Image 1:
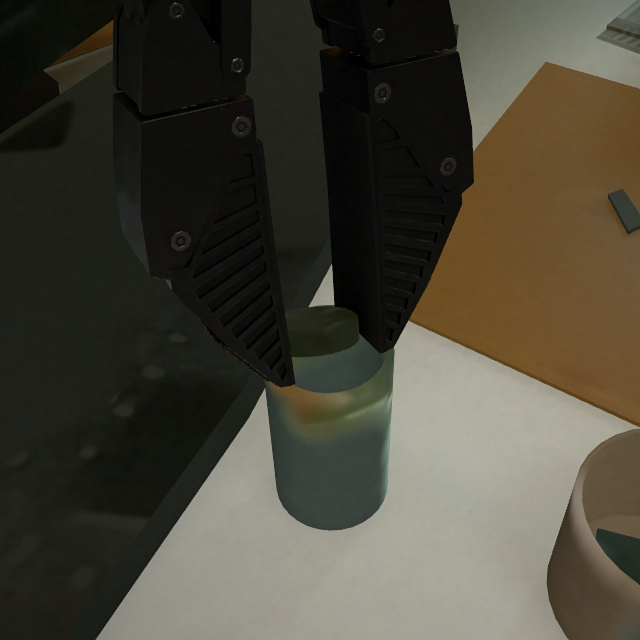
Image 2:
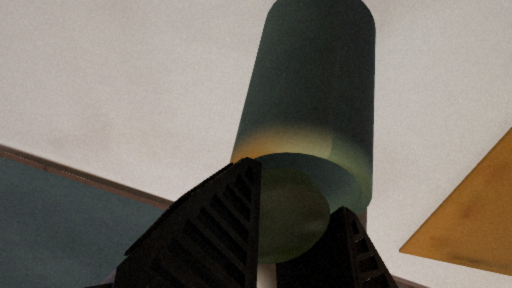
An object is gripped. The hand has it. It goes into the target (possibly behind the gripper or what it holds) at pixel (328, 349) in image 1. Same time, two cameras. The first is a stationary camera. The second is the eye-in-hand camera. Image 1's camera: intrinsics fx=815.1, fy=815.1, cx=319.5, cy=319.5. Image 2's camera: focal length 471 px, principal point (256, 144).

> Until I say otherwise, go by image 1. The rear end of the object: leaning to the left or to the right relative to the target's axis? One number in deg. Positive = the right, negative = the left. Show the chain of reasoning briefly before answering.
Leading end at (312, 342)
10 mm back along its center line: (309, 307)
If it were straight, that would be at (311, 316)
The difference has a component of 1.9 px to the left
At about 3.71 px/mm, that's 1.9 / 3.71 = 0.5 mm
Its rear end leans asin(0.5 / 10) = 3° that way, so its leading end points to the right
Final answer: -3
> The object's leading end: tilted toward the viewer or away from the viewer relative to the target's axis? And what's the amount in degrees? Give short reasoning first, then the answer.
If it were straight, the object would be seen about 44° from end-on
It's seen about 73° from end-on
Its rear end leans 73 - 44 = 29° away from the viewer, so its leading end points toward the viewer
Final answer: Toward, 29°
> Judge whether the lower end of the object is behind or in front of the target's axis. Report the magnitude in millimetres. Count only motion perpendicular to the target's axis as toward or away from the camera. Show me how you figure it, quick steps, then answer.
Image 1: leading end at (312, 342), target at (328, 349)
Image 2: leading end at (272, 208), target at (297, 191)
Let g be the gap along the axis, d the offset away from image 1's camera, and s the offset to the right in image 1
s ≈ -4.2 mm
In image 1 it looks 2.0 mm out along the axis: 0.69 g + 0.72 d + 0.01 s = 2.0
In image 2 it looks 5.2 mm out along the axis: 0.84 g - 0.27 d + 0.47 s = 5.2
Solving: g = 7.2 mm, d = -4.1 mm
Final answer: In front, 4.1 mm
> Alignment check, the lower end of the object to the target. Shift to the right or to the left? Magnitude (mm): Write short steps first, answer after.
Leading end at (312, 342), target at (328, 349)
Gap along the axis ≈ 7.2 mm
Pushed straight in, it lands at (313, 360)
Its miss has a component of 14.9 px to the left
Scale that way ≈ 3.53 px/mm
Offset = 14.9 / 3.53 = 4.2 mm
Final answer: Right, 4.2 mm
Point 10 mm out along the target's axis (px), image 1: (327, 324)
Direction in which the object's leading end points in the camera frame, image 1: [0.09, 0.96, 0.27]
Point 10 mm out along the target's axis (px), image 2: (292, 225)
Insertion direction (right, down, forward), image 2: [0.17, -0.78, 0.61]
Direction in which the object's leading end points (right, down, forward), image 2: [-0.24, -0.56, 0.79]
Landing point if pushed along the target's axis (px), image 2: (276, 184)
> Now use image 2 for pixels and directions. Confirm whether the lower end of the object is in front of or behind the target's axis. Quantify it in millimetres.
In front, 1.5 mm
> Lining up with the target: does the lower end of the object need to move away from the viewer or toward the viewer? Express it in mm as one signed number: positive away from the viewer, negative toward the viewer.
1.5
